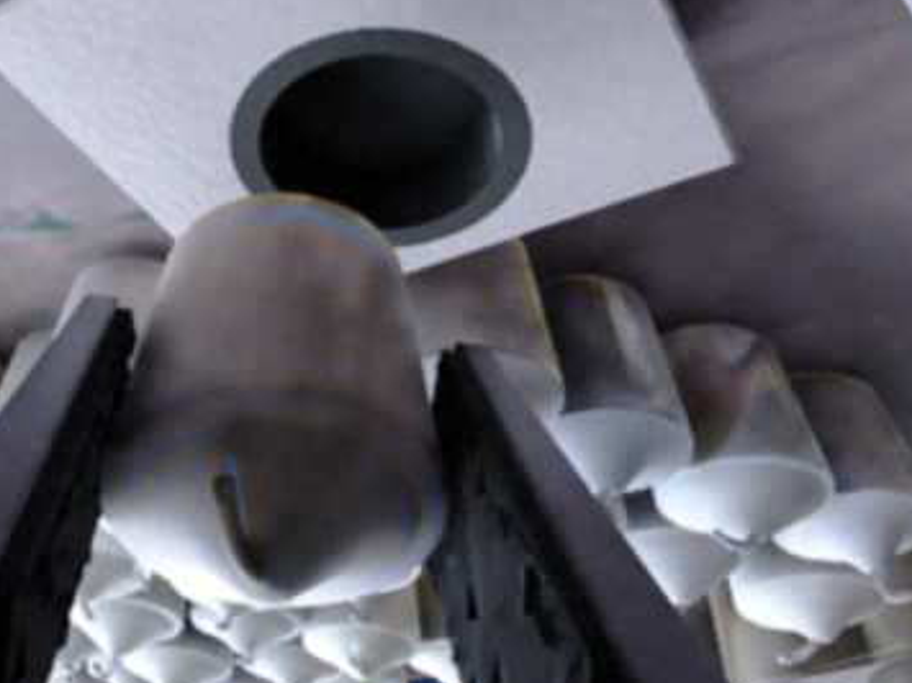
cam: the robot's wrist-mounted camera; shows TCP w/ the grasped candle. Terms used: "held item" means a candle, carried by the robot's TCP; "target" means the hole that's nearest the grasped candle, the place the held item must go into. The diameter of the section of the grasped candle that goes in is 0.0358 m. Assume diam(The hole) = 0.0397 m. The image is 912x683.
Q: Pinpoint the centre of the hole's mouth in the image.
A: [378, 150]

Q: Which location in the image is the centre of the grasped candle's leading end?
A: [284, 278]

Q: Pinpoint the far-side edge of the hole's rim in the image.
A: [371, 230]

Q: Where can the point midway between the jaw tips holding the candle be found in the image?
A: [276, 410]

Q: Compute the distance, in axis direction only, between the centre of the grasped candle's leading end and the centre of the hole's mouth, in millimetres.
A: 26.6

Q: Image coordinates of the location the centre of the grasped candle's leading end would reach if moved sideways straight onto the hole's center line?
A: [380, 277]

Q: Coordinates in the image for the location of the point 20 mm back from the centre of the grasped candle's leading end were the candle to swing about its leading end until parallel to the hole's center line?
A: [273, 403]

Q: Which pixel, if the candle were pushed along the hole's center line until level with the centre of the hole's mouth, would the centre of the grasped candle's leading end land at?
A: [295, 152]

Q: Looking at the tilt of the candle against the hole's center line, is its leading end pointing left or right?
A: Left

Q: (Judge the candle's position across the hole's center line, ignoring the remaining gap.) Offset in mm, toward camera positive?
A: -1.2 mm

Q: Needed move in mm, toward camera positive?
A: 1.2 mm

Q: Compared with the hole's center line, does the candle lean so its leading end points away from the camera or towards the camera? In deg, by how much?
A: 8.6° away

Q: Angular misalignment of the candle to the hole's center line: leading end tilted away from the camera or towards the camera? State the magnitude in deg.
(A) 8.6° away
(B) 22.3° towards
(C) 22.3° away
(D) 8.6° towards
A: A
